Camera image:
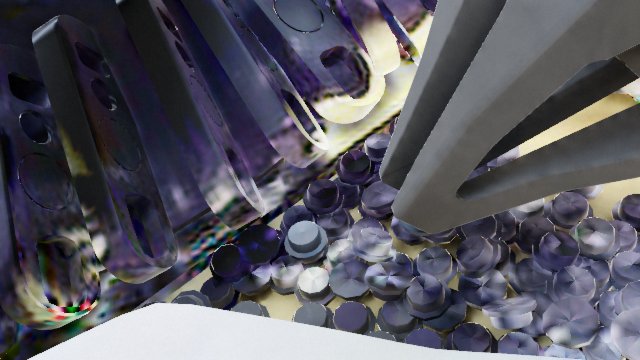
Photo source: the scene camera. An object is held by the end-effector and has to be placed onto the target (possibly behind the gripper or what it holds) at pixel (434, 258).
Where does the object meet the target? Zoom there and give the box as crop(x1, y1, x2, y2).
crop(360, 170, 490, 300)
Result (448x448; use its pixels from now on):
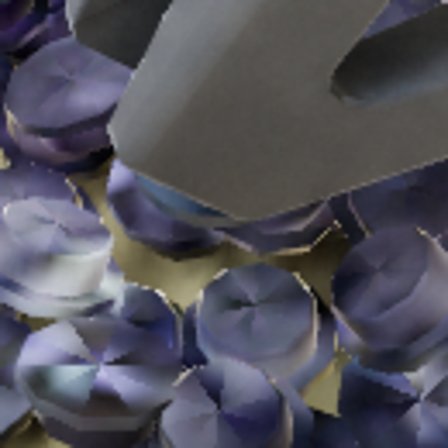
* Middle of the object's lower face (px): [219, 160]
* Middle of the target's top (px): [255, 305]
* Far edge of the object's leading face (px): [212, 96]
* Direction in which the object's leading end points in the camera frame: [0.15, 0.70, 0.70]
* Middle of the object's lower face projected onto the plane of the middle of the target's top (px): [235, 307]
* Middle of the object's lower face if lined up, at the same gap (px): [239, 158]
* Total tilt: 2 deg
